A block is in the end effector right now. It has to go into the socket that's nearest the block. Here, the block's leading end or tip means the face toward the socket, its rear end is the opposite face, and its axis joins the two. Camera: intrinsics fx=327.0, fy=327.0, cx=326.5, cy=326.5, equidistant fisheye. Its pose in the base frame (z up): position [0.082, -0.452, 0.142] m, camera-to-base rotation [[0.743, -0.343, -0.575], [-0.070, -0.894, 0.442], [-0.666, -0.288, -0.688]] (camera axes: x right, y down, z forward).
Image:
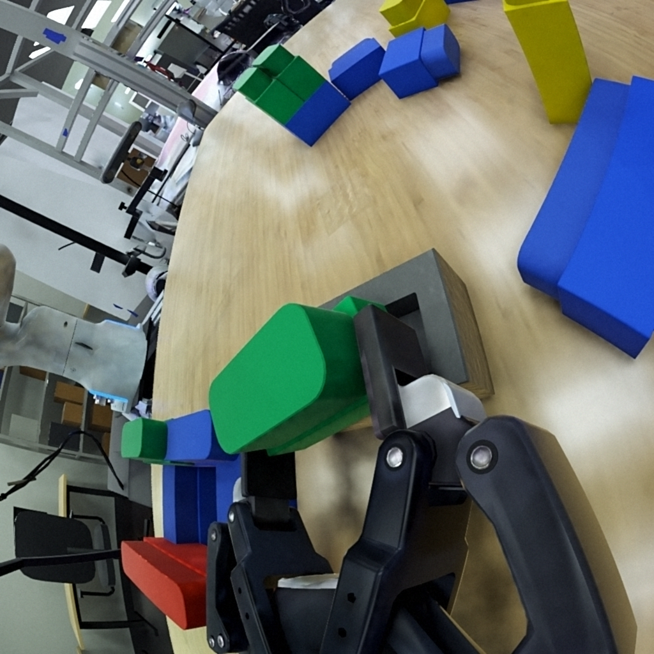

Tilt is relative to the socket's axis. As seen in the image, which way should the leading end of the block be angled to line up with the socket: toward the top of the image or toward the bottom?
bottom
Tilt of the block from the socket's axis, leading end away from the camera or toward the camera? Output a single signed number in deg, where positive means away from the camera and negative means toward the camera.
2.4
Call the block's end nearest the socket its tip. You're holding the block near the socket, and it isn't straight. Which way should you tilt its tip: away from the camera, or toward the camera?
toward
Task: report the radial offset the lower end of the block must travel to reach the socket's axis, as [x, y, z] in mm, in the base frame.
[1.7, 13.9, 0.0]
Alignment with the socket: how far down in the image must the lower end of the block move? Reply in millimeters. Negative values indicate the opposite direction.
-13.0
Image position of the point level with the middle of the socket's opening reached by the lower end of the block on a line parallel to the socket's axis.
[355, 389]
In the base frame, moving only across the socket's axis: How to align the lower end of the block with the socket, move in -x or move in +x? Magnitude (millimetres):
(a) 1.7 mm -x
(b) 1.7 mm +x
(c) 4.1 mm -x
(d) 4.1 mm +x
b
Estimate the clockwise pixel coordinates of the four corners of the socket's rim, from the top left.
[299, 343], [415, 291], [432, 371], [302, 409]
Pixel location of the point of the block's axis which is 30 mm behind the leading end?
[277, 388]
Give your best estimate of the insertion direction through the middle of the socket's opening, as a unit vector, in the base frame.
[0.00, 0.00, -1.00]
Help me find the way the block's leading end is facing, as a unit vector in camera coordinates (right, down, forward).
[0.68, 0.09, 0.72]
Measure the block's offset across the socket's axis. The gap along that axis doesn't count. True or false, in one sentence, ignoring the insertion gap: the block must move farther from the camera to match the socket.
True, it must move farther from the camera.
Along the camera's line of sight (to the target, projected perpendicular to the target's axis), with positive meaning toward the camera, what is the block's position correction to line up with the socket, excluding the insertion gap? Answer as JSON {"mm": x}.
{"mm": -5.3}
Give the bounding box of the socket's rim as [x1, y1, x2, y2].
[299, 291, 432, 409]
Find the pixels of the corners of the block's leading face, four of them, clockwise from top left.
[281, 385], [382, 303], [423, 382], [303, 449]
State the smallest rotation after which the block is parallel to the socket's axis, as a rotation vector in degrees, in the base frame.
[-11, 3, 0]
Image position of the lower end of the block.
[339, 385]
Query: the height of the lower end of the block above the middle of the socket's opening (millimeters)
9.9 mm
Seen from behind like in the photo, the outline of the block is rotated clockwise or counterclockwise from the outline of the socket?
counterclockwise
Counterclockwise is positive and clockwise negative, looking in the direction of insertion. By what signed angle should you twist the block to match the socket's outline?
-13.0°
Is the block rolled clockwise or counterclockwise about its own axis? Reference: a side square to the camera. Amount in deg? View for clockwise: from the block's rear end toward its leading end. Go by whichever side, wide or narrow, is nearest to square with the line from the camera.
counterclockwise, 24.5°
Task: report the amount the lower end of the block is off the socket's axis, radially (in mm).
14.1 mm
